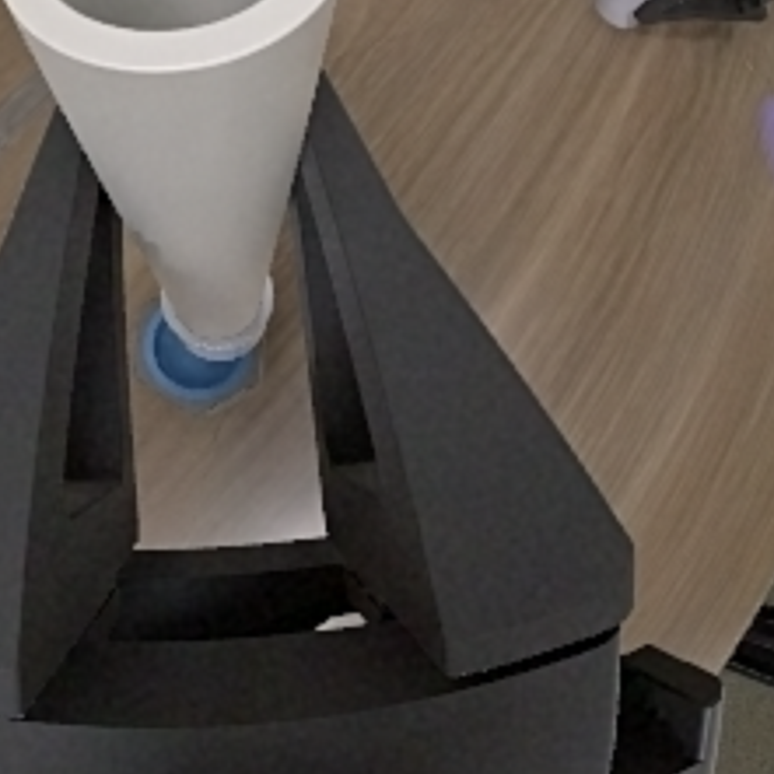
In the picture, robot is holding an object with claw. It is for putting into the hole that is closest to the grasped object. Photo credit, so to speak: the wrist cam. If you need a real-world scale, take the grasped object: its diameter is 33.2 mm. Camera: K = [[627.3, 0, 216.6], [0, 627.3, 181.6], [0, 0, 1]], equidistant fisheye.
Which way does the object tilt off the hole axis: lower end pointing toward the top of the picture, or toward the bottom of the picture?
Up
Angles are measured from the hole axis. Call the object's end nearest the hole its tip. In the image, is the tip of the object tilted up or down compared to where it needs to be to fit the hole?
up
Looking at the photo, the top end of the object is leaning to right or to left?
right
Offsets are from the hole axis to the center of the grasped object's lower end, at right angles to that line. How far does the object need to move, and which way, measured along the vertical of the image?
9.0 mm toward the bottom
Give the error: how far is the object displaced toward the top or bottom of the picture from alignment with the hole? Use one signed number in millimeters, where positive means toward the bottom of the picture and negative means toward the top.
-9.0 mm
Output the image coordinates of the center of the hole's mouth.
x=197, y=344
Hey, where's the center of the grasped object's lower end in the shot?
x=219, y=315
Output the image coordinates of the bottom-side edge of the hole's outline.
x=197, y=389
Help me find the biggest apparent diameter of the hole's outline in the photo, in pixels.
91
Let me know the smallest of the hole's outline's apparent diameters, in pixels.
88
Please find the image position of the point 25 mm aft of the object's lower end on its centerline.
x=218, y=303
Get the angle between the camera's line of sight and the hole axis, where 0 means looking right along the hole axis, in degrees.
10.9
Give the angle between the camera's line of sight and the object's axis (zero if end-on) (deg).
8.4
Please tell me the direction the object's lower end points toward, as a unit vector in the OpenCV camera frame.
[0.02, 0.35, 0.94]
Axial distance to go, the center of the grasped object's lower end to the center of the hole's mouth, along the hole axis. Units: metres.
Hard to tell when looking along the axis: roughly 0.0040 to 0.0280 m. A side view would help.
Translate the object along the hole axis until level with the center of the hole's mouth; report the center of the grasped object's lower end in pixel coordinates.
x=222, y=320
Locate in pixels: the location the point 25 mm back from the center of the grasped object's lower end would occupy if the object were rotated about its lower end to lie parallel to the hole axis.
x=212, y=300
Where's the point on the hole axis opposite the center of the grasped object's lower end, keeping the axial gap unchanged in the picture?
x=193, y=340
